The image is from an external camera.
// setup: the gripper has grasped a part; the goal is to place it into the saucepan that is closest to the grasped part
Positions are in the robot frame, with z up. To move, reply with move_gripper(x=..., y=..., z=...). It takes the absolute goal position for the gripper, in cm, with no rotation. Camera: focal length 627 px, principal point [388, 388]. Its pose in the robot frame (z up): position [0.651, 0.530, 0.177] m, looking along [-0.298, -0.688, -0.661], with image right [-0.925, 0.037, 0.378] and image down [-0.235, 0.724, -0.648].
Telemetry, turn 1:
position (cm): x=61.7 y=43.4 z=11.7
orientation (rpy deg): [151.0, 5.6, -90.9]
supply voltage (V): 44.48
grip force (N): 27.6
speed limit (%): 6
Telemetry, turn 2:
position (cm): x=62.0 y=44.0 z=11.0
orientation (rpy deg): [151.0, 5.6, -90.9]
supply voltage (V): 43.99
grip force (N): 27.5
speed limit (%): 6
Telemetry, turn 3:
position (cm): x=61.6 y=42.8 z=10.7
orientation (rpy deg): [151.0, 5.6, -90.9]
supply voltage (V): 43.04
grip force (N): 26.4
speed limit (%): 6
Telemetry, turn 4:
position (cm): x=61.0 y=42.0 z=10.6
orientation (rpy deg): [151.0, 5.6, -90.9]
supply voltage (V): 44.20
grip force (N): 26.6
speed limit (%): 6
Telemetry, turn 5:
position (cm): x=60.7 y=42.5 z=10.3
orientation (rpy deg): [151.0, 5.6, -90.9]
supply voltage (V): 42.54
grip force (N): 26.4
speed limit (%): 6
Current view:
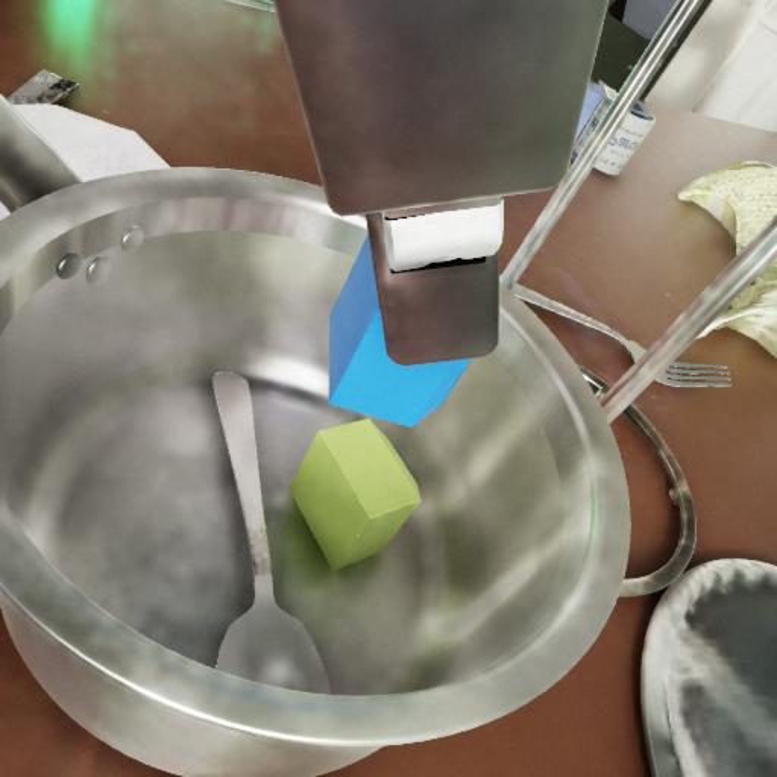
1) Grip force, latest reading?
26.4 N
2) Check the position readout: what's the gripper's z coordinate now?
10.3 cm
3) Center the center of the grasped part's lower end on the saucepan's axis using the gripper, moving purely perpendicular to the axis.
move_gripper(x=61.5, y=42.5, z=10.3)
